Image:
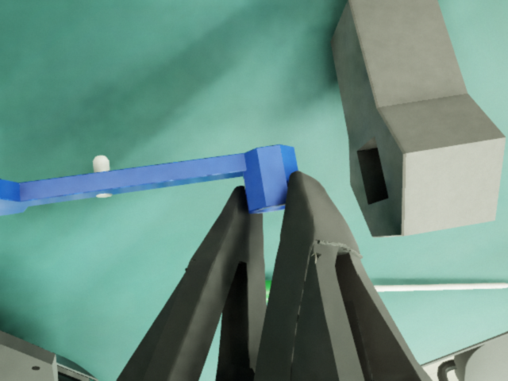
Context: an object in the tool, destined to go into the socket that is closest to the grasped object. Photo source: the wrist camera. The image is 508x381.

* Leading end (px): [297, 176]
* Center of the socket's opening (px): [371, 172]
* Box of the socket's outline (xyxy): [356, 135, 388, 204]
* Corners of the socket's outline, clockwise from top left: [356, 151], [374, 135], [388, 198], [368, 204]
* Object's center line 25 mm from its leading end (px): [223, 187]
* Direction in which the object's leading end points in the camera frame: [0.99, -0.15, 0.06]
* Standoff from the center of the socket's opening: 24.5 mm
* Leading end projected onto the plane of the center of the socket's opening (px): [367, 165]

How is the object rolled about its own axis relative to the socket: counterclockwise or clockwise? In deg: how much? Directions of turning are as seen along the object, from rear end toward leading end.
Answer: Counterclockwise, 1 degree

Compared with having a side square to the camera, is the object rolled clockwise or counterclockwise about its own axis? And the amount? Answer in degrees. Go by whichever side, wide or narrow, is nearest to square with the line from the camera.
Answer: Counterclockwise, 10 degrees

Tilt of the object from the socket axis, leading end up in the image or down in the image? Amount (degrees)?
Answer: 0 degrees

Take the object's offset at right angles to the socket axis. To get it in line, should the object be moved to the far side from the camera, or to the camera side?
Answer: To the camera side, 2.1 mm.

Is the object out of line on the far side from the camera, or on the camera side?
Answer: On the far side from the camera, 2.1 mm.
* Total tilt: 1 degree
